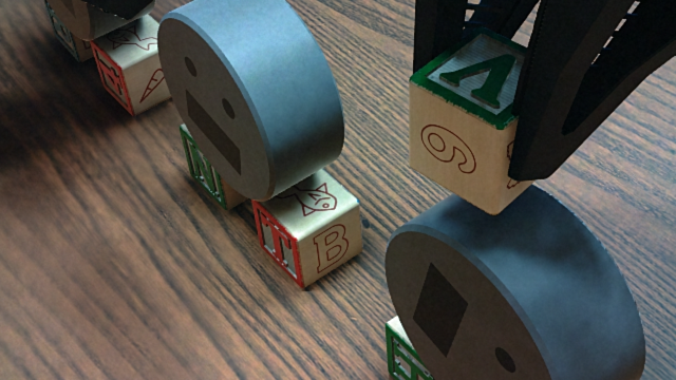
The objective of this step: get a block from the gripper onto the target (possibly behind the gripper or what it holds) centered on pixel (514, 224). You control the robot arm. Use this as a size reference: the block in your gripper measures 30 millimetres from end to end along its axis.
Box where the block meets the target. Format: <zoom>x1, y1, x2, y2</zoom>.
<zoom>350, 10, 670, 330</zoom>
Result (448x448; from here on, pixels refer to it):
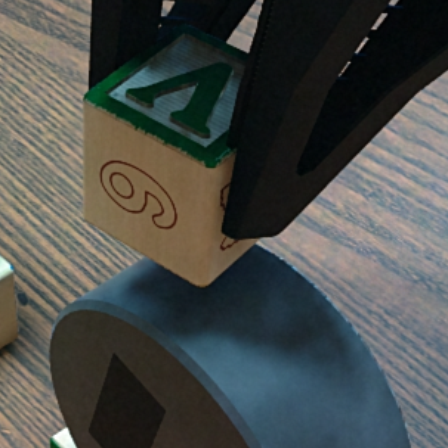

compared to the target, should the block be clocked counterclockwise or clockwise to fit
clockwise

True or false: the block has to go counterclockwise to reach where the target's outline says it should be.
False.

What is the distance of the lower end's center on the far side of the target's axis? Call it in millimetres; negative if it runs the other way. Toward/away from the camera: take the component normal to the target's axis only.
10

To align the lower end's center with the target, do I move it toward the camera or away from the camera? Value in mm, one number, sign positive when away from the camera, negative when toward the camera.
-10

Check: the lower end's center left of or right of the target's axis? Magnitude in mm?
Left, 9 mm

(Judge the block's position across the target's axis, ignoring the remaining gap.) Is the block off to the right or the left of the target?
It's off to the left.

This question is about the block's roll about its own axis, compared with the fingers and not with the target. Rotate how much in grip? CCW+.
-8°

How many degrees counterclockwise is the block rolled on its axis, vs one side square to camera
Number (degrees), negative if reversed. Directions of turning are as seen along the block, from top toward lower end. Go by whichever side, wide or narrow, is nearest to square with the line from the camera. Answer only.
-35

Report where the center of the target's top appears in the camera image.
(230, 300)

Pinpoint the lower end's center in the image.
(188, 213)

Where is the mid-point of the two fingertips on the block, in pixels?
(179, 183)

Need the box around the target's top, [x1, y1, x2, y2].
[136, 237, 323, 369]

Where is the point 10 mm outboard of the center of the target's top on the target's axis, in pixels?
(233, 264)

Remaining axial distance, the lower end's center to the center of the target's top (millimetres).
13 mm

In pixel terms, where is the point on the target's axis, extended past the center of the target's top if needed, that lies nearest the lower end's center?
(234, 254)
